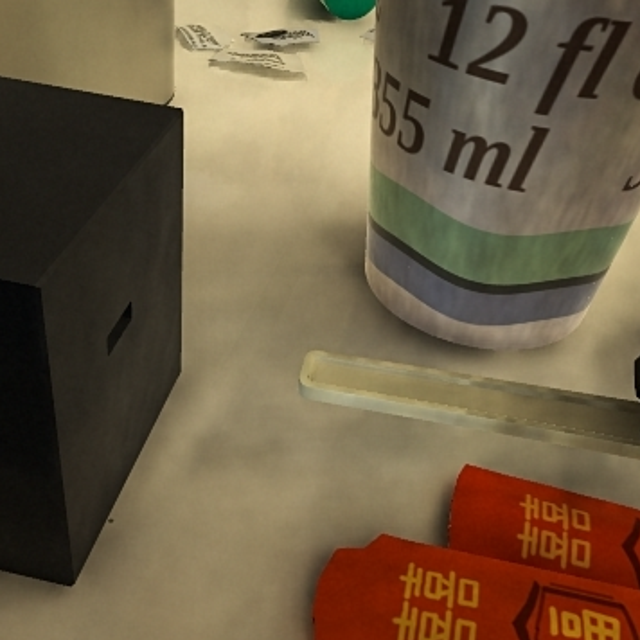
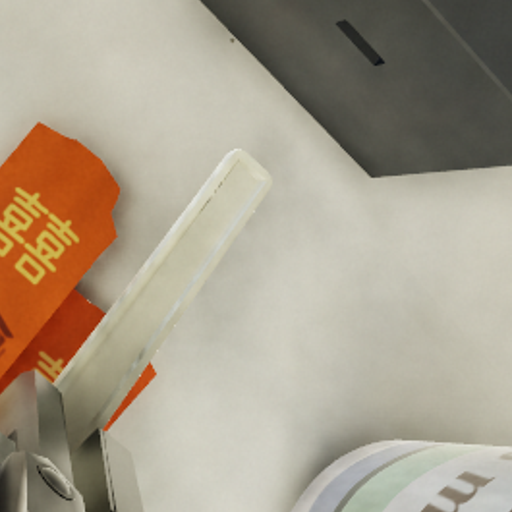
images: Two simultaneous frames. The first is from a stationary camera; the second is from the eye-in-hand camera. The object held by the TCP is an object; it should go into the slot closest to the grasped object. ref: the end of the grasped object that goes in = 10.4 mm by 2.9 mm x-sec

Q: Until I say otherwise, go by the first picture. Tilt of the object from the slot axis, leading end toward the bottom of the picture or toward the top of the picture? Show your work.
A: Leading end at (301,372)
50 mm back along its center line: (609,424)
If it were straight, that would be at (609,435)
The difference has a component of 10.2 px toward the top of the picture
At about 6.28 px/mm, that's 10.2 / 6.28 = 1.6 mm
Its rear end leans asin(1.6 / 50) = 2° that way, so its leading end points toward the bottom of the picture
=> Down
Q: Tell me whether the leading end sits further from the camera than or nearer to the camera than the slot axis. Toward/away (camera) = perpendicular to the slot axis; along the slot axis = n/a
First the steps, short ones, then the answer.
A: The first picture: leading end at (301,372), slot at (119,327)
The second picture: leading end at (254,163), slot at (360,43)
Let g be the gap along the axis, d the offset away from the first picture's camera, and s the offset downward in the first picture
s ≈ 1.3 mm
In the first picture it looks 30.0 mm out along the axis: 0.95 g + 0.3 d = 30.0
In the second picture it looks -1.7 mm across the axis (right is positive): 0.52 d - 0.85 s = -1.7
Solving: g = 31.9 mm, d = -1.1 mm
=> Nearer
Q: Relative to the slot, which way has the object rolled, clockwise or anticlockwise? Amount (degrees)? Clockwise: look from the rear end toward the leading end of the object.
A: Anticlockwise, 2 deg
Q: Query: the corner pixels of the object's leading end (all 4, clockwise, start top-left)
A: (307,347), (305,361), (296,398), (297,384)
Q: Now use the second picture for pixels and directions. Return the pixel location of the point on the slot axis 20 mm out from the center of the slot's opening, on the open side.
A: (299,121)
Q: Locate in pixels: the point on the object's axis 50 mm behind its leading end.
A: (85,395)
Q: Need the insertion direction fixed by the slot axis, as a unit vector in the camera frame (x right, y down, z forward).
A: [0.59, -0.75, 0.31]
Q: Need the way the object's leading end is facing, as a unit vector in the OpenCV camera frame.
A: [0.56, -0.77, 0.32]
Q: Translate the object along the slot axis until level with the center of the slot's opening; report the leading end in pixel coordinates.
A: (353,36)
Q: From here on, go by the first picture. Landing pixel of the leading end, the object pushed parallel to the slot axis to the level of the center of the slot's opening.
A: (116,334)
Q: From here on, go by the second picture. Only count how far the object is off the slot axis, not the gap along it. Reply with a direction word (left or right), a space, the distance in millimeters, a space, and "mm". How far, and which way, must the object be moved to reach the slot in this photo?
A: right 1.7 mm
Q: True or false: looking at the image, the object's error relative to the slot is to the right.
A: False
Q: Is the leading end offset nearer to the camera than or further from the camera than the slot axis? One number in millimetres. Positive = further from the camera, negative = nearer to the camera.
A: -0.4
